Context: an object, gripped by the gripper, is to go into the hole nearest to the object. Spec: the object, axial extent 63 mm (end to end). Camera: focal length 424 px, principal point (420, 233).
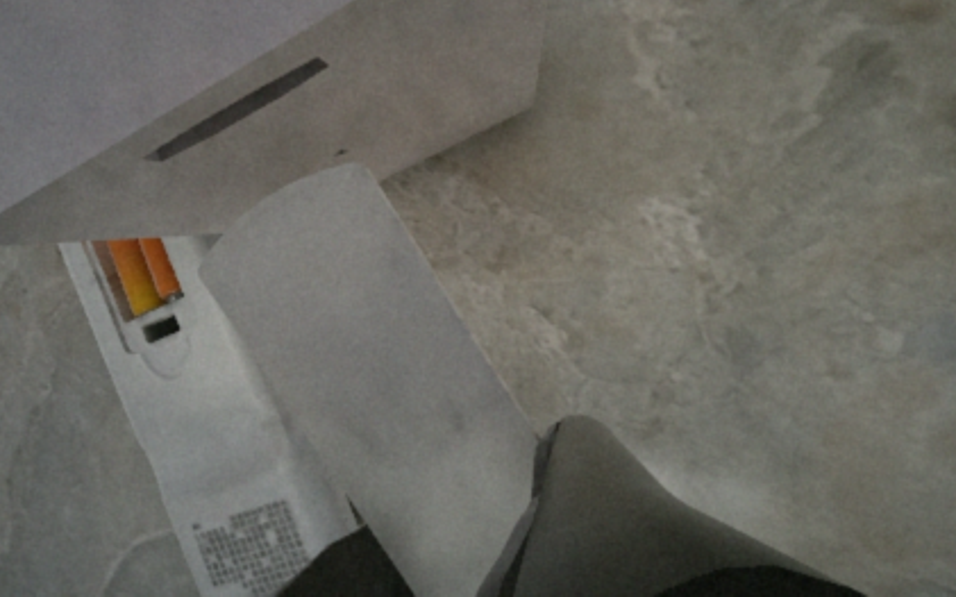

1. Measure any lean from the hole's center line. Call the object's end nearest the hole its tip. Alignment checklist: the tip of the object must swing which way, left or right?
right
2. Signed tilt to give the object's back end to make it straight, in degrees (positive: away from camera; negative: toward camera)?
-4°
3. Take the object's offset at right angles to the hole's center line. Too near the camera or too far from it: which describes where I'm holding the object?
Too near the camera.
